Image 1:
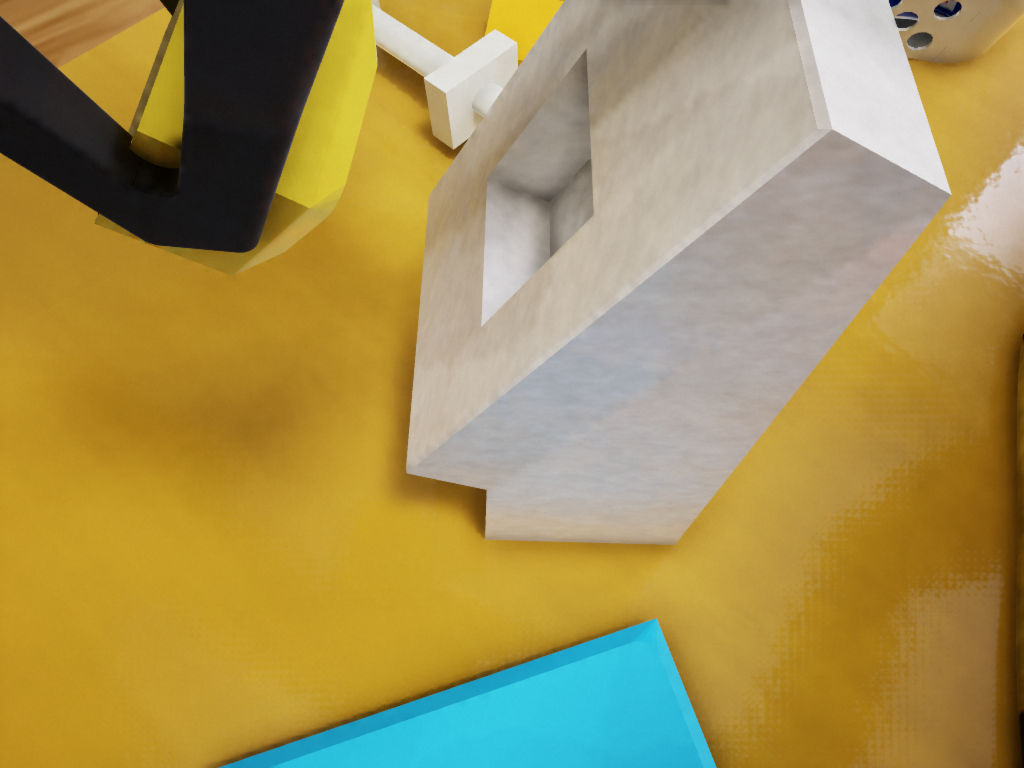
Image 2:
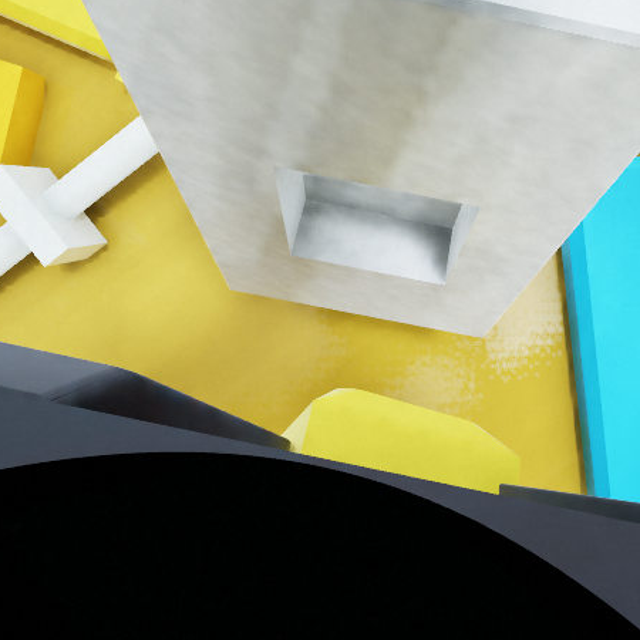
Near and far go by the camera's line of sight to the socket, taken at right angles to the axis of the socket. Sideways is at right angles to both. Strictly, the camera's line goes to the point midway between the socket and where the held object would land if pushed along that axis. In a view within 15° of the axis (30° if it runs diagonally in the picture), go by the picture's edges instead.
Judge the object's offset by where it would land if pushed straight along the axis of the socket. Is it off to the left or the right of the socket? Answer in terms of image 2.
right

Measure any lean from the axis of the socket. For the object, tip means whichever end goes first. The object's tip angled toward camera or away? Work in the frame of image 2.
away

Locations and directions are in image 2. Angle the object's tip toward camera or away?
toward

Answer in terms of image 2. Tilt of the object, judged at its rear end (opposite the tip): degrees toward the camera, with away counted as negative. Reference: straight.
7°
